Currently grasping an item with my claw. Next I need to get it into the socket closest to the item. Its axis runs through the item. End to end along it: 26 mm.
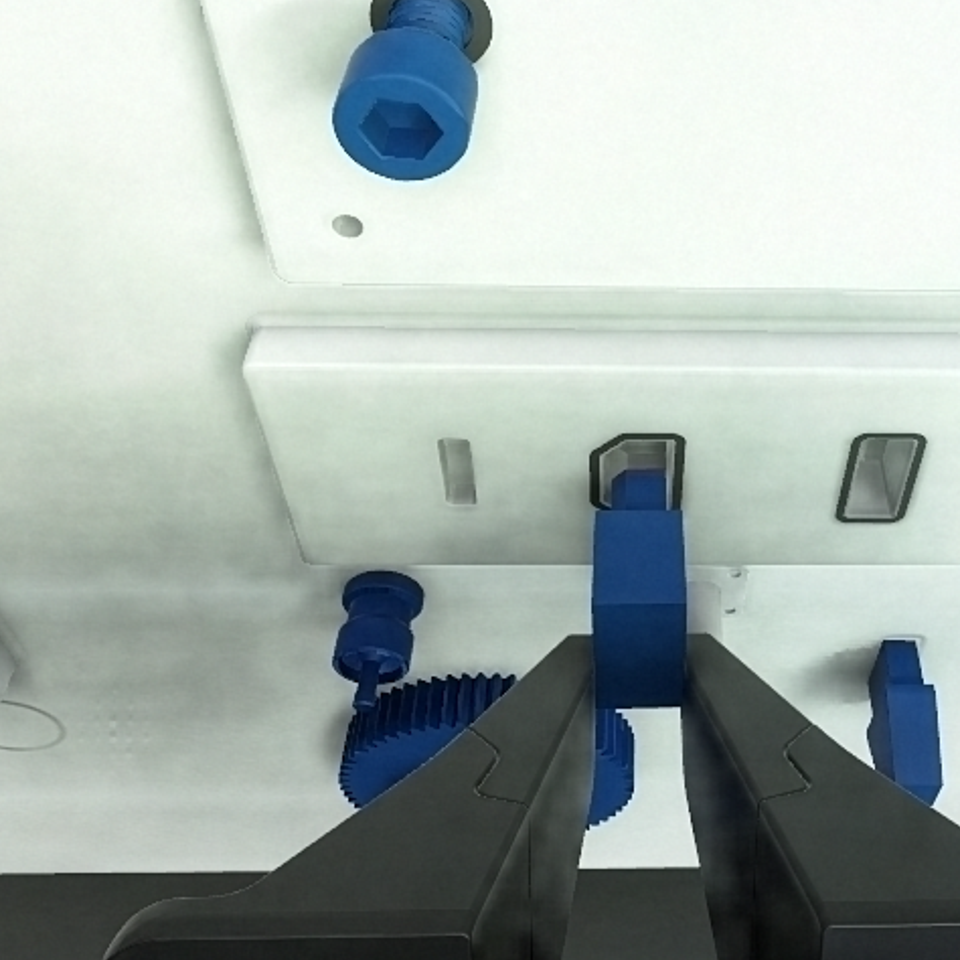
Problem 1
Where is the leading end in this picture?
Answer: [638, 509]
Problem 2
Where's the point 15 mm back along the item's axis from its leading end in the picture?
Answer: [639, 589]
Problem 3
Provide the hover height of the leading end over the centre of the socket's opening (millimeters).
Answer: 4.0
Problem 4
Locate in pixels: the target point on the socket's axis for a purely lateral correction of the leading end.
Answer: [638, 502]
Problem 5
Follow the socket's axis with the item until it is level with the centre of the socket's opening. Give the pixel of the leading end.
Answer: [638, 487]
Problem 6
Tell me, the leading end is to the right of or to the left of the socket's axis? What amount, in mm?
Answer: 0.1 mm right
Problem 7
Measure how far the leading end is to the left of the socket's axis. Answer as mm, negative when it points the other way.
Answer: -0.1
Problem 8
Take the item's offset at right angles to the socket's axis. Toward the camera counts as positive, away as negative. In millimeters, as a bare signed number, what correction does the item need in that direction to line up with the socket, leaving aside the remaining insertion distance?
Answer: 1.7
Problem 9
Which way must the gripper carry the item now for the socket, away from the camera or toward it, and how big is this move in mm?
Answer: Toward the camera, 1.7 mm.
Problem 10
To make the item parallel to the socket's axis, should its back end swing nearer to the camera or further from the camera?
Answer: Further
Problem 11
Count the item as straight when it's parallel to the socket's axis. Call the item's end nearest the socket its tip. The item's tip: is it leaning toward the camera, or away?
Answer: away
